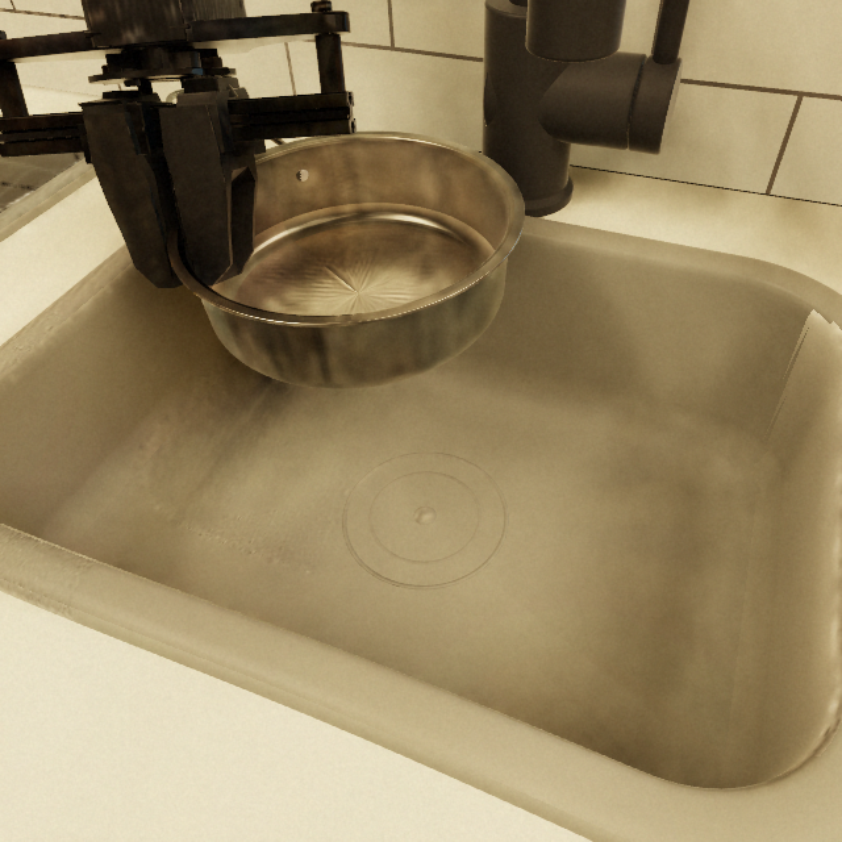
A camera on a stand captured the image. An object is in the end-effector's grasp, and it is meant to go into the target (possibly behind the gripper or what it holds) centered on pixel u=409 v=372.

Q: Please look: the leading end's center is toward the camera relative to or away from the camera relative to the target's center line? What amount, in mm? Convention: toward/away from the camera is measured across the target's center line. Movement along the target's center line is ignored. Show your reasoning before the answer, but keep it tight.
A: Leading end at (358, 295), target at (409, 372)
Gap along the axis ≈ 1.3 mm
Pushed straight in, it lands at (359, 299)
Its miss has a component of 77.7 px away from the camera
Scale that way ≈ 2.18 px/mm
Offset = 77.7 / 2.18 = 35.6 mm
=> Away, 35.6 mm
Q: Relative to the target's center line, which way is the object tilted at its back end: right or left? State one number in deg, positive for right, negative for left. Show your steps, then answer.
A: Leading end at (358, 295)
30 mm back along its center line: (345, 208)
If it were straight, that would be at (347, 207)
The difference has a component of 1.2 px left
At about 3.62 px/mm, that's 1.2 / 3.62 = 0.3 mm
Its back end leans asin(0.3 / 30) = 1° that way, so its leading end points right
=> -1
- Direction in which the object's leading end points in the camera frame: [0.06, 0.68, 0.73]
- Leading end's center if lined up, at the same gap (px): (408, 368)
